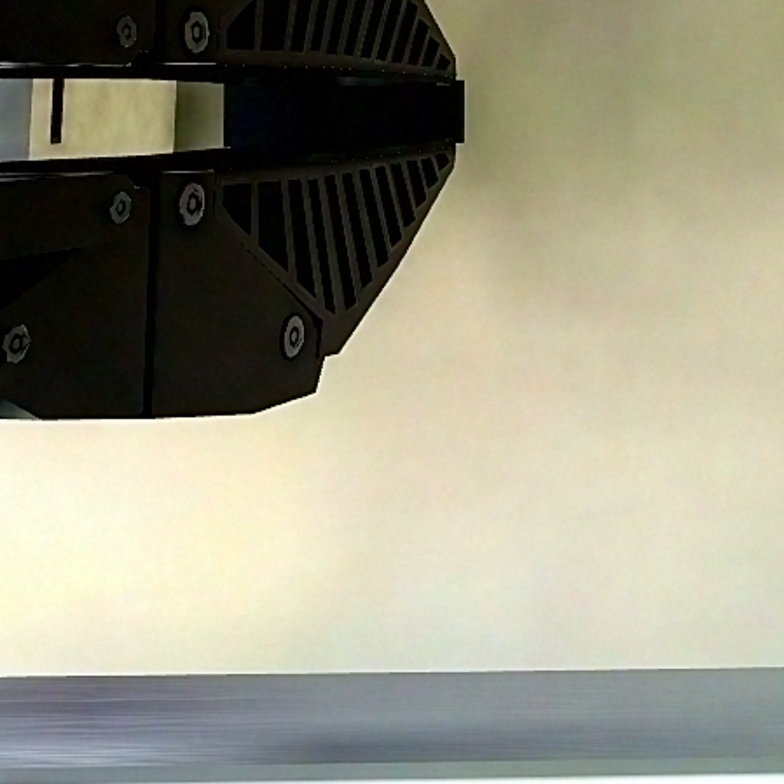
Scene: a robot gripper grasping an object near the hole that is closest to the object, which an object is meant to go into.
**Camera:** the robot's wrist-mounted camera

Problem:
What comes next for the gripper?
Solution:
Swing the object's tail end 3.2° further from the camera, pivoting on its leading end. Shift the object 1.8 mm toward the top of the picture and 3.8 mm further from the camera. Then push it straight in.

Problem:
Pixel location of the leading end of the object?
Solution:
[225, 115]

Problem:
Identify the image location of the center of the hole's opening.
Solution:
[57, 104]

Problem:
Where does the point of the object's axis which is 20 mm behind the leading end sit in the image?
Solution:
[350, 113]

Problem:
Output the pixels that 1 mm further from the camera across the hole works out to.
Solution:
3.8

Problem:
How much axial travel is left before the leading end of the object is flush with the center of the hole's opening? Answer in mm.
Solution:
28.5 mm

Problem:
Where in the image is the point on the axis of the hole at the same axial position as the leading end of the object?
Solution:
[237, 103]

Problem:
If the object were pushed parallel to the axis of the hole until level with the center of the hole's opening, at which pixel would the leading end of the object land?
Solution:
[42, 115]
